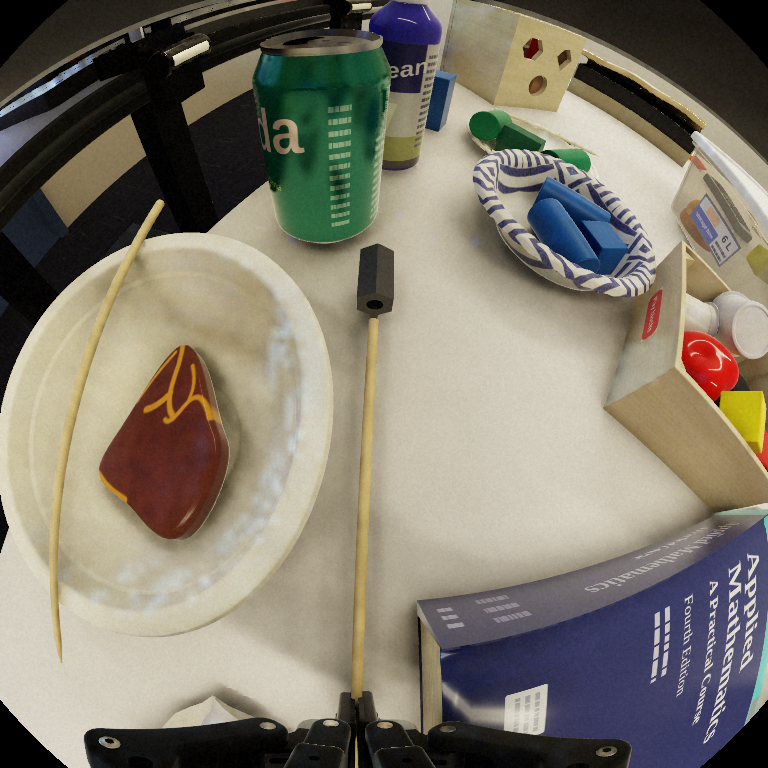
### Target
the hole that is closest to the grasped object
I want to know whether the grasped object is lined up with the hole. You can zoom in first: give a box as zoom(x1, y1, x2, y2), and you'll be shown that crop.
zoom(320, 270, 420, 370)
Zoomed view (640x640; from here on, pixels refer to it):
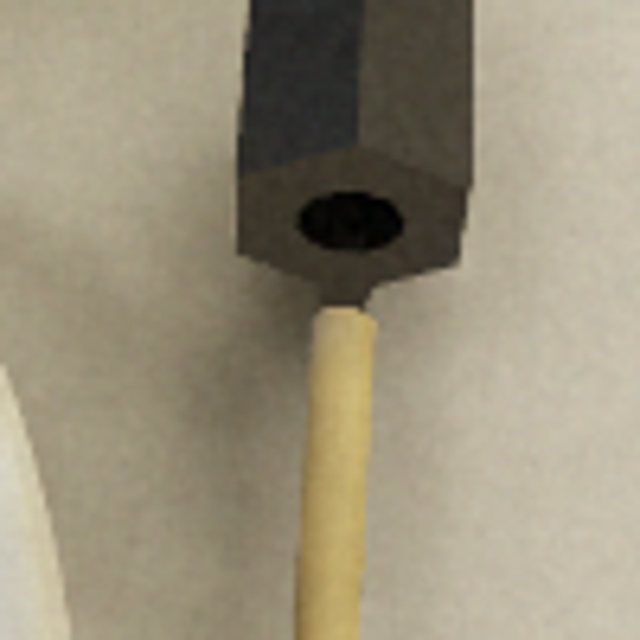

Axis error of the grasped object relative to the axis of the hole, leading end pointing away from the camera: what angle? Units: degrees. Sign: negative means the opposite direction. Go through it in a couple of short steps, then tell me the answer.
Leading end at (343, 320)
10 mm back along its center line: (336, 439)
If it were straight, that would be at (339, 439)
The difference has a component of 0.2 px farther from the camera
At about 7.03 px/mm, that's 0.2 / 7.03 = 0.0 mm
Its tail end leans asin(0.0 / 10) = 0° that way
Final answer: 0

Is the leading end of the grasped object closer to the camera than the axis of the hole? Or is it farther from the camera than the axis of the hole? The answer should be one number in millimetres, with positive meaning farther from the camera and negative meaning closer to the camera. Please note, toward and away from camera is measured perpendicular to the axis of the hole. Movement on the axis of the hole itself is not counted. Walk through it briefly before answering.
Leading end at (343, 320), hole at (350, 222)
Gap along the axis ≈ 6.2 mm
Pushed straight in, it lands at (346, 249)
Its miss has a component of 27.1 px farther from the camera
Scale that way ≈ 7.79 px/mm
Offset = 27.1 / 7.79 = 3.5 mm
Final answer: 3.5
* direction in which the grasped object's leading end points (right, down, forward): [0.04, -0.93, 0.37]
